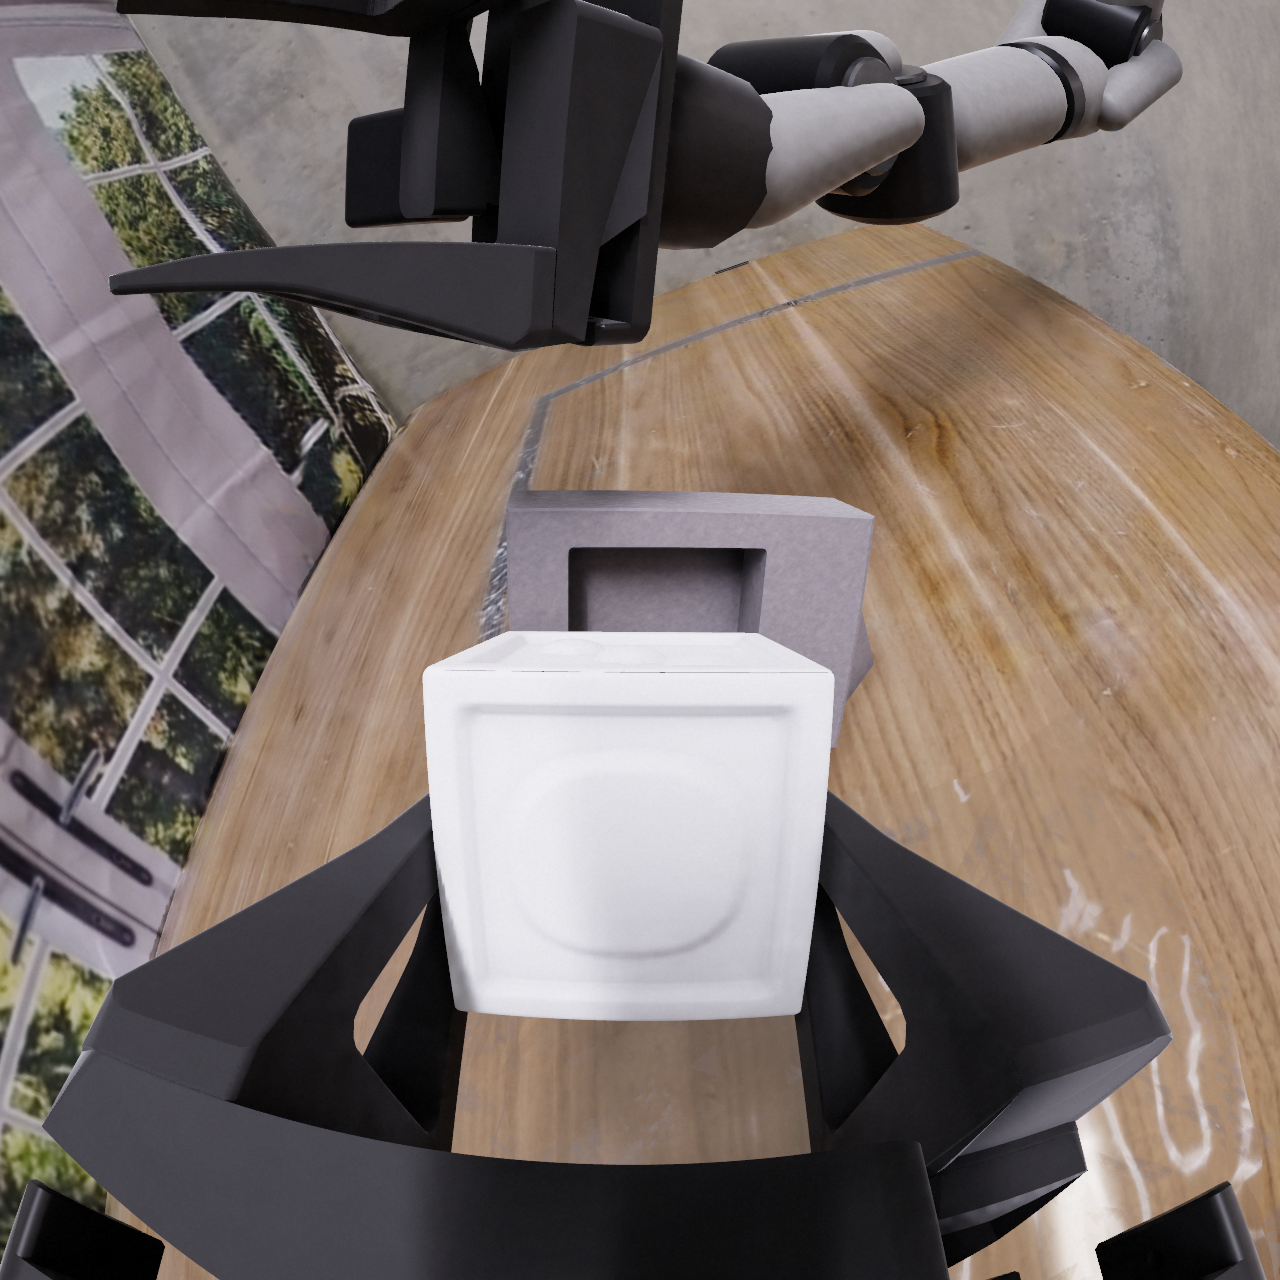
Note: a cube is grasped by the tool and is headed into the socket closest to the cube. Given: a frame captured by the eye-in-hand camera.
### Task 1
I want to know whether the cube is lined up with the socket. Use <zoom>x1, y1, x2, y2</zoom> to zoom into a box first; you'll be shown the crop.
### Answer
<zoom>270, 380, 970, 1080</zoom>
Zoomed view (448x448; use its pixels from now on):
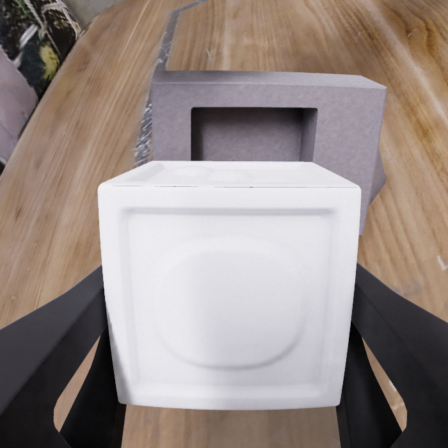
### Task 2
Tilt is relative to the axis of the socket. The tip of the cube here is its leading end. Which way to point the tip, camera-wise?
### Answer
Toward the camera.
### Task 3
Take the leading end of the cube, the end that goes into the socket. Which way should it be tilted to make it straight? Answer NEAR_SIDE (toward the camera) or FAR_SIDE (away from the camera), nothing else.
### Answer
NEAR_SIDE
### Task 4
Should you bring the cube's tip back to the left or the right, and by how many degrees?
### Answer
The left, 2°
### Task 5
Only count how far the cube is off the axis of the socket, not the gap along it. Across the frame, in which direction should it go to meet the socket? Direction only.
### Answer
right
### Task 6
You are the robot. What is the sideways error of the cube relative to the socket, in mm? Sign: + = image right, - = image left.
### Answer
-16.9 mm
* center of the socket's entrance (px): (253, 168)
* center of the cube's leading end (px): (231, 241)
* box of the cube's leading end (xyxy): [149, 160, 313, 313]
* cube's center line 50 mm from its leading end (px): (228, 306)
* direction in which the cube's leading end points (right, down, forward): [0.00, -0.10, 0.99]
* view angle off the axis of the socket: 25°
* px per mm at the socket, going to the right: 2.3
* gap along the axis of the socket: 48.2 mm
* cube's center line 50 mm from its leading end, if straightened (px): (260, 355)
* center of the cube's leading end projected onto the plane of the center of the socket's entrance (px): (216, 181)
